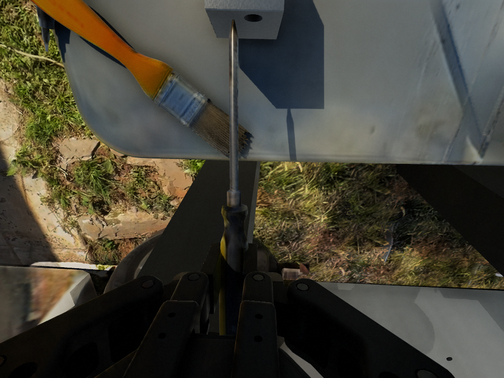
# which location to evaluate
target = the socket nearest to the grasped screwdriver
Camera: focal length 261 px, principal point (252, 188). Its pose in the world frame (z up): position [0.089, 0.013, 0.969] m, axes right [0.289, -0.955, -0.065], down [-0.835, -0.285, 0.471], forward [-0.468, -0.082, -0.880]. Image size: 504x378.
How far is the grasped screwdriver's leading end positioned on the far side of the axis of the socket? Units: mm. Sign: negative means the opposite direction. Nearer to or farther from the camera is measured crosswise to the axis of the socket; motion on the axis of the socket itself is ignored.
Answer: -2.8
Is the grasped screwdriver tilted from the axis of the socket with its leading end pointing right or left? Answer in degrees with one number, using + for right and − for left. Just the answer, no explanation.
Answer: 0
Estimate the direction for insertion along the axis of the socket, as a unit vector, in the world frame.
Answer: [0.93, 0.27, -0.25]
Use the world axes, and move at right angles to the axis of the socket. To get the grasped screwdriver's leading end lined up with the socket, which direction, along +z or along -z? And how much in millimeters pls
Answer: 3.6 mm -z
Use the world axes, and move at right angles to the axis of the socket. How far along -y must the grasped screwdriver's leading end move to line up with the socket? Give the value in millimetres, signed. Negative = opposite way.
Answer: 9.2
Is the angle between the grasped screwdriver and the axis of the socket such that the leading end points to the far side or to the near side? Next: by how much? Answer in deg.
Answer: 1° to the far side
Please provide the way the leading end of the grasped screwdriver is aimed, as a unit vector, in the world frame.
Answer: [0.92, 0.28, -0.28]
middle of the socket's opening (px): (253, 18)
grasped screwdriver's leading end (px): (233, 19)
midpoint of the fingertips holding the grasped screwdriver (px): (235, 258)
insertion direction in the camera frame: [0.02, -0.97, -0.23]
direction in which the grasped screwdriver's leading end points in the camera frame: [0.02, -0.98, -0.21]
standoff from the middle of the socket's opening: 2.1 mm
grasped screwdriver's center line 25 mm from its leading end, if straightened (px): (233, 75)
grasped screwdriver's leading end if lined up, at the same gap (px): (253, 22)
